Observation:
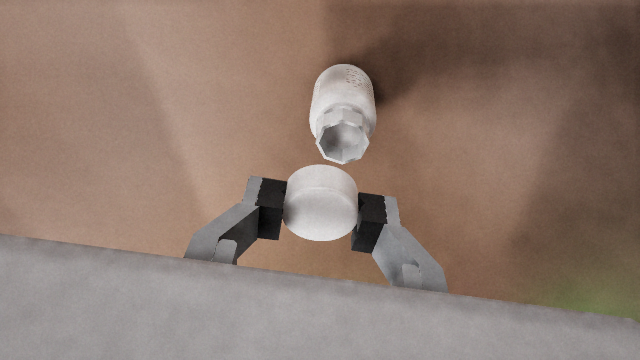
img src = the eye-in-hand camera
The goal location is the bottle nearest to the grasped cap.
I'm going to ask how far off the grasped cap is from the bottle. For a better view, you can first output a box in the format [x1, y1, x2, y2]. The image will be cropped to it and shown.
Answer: [250, 90, 410, 250]
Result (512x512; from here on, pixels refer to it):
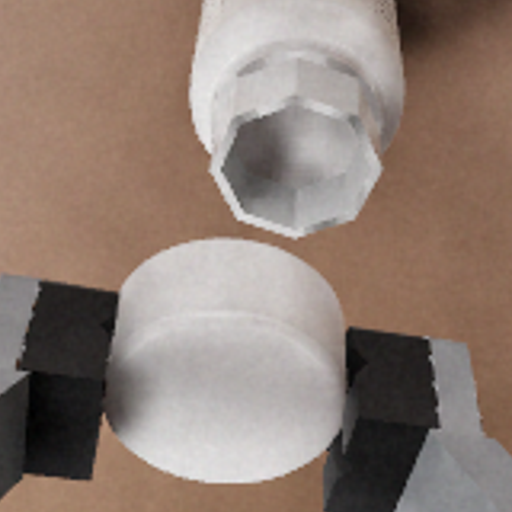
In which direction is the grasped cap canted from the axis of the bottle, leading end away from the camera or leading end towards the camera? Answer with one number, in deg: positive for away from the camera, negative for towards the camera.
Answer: -2
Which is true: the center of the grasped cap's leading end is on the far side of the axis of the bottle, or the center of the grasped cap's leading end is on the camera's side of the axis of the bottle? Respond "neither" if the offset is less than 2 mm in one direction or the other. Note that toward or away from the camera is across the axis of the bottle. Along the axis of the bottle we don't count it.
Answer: far side
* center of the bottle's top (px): (295, 170)
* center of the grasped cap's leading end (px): (228, 326)
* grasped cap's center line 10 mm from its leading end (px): (224, 383)
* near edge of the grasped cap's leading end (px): (230, 236)
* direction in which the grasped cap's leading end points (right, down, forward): [0.05, -0.66, 0.75]
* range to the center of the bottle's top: 16.1 cm
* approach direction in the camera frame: [0.06, -0.64, 0.77]
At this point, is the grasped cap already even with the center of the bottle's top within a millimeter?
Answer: no
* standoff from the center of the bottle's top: 26.4 mm
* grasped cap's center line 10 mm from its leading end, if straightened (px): (223, 381)
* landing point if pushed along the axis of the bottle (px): (238, 205)
